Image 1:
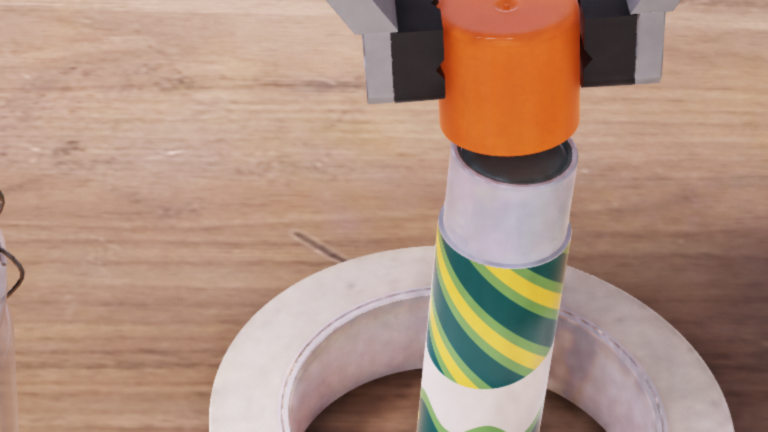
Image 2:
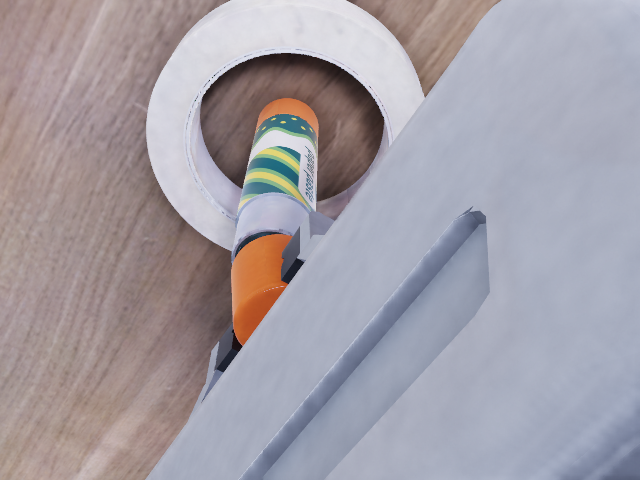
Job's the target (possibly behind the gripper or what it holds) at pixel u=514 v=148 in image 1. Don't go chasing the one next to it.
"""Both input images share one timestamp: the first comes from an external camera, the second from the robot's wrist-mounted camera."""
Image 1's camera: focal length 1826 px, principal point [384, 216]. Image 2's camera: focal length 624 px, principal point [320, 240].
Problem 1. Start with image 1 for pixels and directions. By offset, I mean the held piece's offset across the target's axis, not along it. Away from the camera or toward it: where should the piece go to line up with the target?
Toward it
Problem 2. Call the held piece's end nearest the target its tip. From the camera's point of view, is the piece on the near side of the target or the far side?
The far side.
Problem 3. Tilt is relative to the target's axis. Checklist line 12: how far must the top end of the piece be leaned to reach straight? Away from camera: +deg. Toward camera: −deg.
-4°
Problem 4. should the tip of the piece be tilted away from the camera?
yes
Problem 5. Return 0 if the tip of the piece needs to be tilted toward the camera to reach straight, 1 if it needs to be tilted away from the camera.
1
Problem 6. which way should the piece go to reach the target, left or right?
right
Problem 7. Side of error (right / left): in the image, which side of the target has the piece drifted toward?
Left
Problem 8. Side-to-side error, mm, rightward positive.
-2 mm
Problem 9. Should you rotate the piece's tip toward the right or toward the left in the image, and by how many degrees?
Toward the left, 8°
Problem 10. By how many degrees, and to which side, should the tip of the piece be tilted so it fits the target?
8° to the left
